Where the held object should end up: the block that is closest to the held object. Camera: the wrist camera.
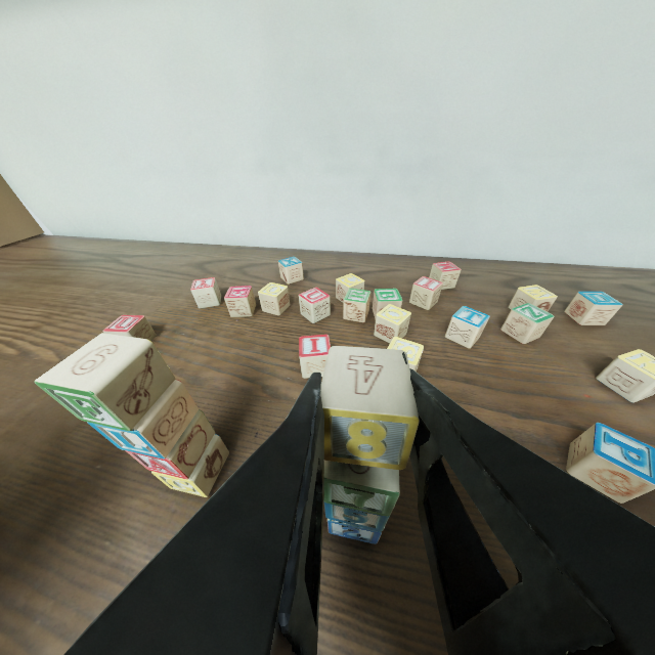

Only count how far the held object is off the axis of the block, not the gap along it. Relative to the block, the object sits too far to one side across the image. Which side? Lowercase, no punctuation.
left
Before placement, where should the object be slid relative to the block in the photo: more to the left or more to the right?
It should be slid more to the right.
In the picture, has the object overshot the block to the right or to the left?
It has overshot to the left.
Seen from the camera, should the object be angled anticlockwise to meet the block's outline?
No
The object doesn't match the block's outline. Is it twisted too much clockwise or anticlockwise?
anticlockwise
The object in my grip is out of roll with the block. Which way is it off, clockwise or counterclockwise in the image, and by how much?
Counterclockwise, by 3°.
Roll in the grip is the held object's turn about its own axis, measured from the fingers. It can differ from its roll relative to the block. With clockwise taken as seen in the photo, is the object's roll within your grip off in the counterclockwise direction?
No
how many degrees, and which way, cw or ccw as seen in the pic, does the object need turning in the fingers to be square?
8° ccw
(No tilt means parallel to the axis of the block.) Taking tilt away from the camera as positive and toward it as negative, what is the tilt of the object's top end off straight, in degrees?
+5°
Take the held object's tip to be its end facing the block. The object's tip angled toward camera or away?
toward
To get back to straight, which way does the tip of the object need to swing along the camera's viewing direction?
Away from the camera
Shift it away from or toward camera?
Toward
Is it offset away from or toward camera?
Away
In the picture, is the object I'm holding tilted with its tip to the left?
No
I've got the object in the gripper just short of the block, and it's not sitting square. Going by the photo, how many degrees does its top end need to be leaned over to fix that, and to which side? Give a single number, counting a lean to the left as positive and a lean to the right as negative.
-2°
